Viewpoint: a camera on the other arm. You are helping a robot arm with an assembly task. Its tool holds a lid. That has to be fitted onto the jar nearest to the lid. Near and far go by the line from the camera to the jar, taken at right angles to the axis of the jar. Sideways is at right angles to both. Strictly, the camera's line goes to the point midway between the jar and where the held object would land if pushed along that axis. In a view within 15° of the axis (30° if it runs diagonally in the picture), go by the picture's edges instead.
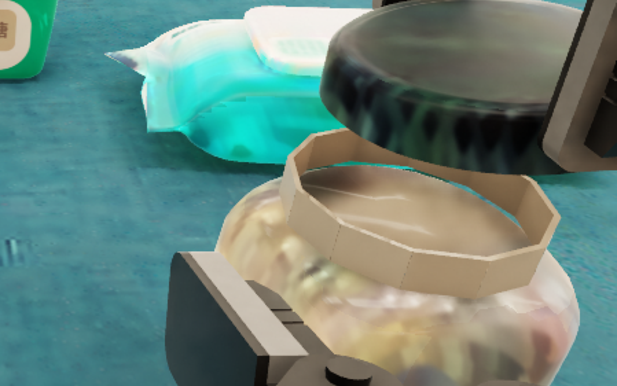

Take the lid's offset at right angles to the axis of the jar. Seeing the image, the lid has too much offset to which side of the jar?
The right
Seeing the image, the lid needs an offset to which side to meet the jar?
The left
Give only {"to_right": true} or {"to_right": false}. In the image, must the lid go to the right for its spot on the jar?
{"to_right": false}
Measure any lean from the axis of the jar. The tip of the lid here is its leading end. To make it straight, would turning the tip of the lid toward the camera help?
Yes
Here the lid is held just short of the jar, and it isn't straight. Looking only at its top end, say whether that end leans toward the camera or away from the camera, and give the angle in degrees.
Toward the camera, 3.0°
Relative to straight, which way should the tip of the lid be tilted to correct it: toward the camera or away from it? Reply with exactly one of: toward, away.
toward
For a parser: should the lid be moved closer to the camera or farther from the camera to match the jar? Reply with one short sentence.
It should be moved closer to the camera.
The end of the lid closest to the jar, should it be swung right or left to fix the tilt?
It should be swung left.
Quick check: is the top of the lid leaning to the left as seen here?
Yes.
